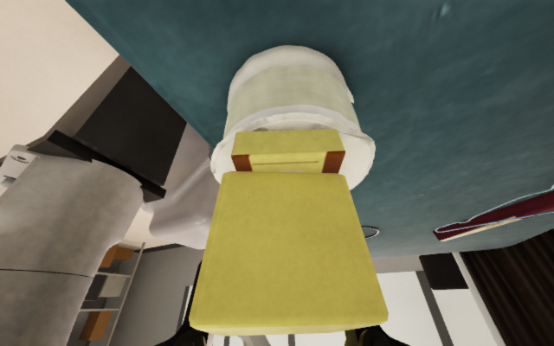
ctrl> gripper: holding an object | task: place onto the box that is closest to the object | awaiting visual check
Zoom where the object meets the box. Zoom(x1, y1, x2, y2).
zoom(100, 36, 410, 346)
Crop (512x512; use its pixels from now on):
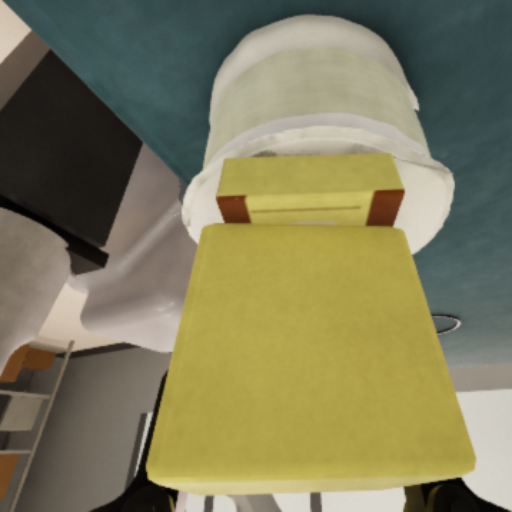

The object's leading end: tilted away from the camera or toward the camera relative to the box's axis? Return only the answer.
Away

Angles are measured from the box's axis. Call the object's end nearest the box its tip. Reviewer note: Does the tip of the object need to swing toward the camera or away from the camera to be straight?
The tip needs to swing 7° toward the camera.

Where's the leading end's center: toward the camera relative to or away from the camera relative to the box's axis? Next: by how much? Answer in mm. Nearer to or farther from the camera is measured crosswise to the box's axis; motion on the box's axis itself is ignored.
Toward, 11 mm

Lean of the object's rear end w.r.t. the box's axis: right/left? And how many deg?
Right, 1°

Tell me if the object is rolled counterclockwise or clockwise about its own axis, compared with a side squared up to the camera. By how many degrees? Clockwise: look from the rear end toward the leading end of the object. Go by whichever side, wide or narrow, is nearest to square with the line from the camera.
Clockwise, 6°

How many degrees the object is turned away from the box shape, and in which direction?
7° clockwise

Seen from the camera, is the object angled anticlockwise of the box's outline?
No

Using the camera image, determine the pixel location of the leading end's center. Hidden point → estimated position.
(296, 277)

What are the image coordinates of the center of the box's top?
(311, 278)

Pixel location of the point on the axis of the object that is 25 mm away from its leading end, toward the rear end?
(298, 333)

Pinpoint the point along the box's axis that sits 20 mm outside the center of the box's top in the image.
(313, 320)

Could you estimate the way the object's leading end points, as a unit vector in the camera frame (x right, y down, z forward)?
[-0.02, -0.75, 0.66]

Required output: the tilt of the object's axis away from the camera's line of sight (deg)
58°

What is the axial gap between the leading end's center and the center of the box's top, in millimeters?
5 mm

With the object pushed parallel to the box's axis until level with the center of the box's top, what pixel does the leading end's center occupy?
(296, 268)

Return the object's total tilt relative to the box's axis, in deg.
7°
